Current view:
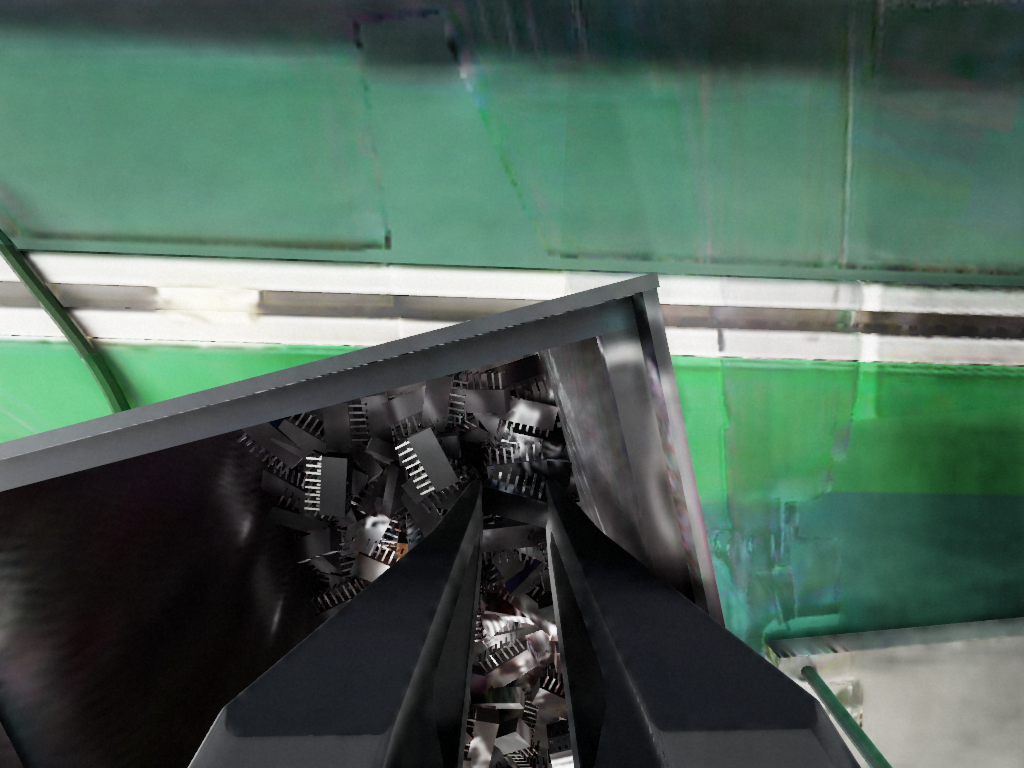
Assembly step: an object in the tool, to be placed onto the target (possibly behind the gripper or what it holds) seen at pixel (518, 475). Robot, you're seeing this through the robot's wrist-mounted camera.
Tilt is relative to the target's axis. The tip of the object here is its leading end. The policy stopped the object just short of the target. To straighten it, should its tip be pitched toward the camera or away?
Its tip should be pitched away from the camera.
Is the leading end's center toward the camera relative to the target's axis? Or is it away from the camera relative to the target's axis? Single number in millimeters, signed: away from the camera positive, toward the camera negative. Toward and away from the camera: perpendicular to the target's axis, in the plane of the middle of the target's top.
0
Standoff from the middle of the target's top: 13 mm
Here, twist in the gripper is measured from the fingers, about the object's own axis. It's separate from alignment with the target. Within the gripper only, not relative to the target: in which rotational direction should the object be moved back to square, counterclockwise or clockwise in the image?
Counterclockwise
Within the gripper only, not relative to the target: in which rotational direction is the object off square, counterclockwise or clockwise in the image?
Clockwise
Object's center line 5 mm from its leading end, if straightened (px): [519, 497]
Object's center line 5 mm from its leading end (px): [516, 499]
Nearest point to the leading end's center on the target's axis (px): [520, 490]
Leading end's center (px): [518, 490]
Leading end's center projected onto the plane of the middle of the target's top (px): [516, 474]
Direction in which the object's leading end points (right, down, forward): [0.12, -0.26, 0.96]
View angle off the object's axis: 32.3 degrees
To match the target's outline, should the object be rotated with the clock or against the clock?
against
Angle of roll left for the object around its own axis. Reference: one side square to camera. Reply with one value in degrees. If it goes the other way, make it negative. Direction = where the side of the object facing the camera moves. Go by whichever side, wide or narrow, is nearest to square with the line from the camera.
-2.1
